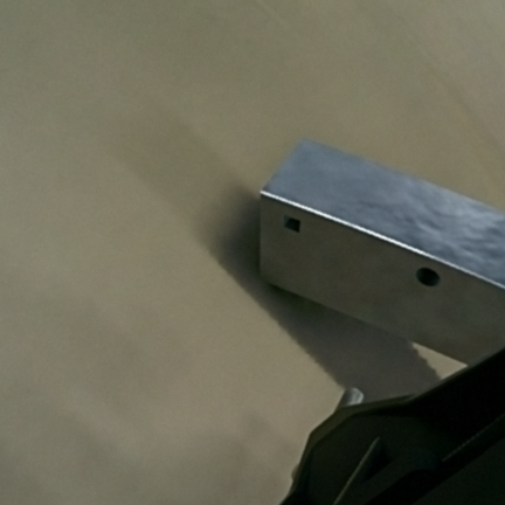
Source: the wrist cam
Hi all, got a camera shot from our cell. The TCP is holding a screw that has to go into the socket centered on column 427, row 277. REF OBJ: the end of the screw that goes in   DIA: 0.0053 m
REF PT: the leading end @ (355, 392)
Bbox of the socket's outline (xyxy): [415, 267, 440, 286]
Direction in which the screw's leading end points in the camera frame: [0.43, -0.75, 0.50]
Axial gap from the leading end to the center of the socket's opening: 31.8 mm
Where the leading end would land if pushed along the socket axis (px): (397, 304)

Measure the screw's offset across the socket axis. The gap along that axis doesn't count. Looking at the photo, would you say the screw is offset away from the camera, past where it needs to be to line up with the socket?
Yes

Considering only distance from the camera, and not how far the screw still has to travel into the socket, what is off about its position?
It is too far from the camera
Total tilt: 1°
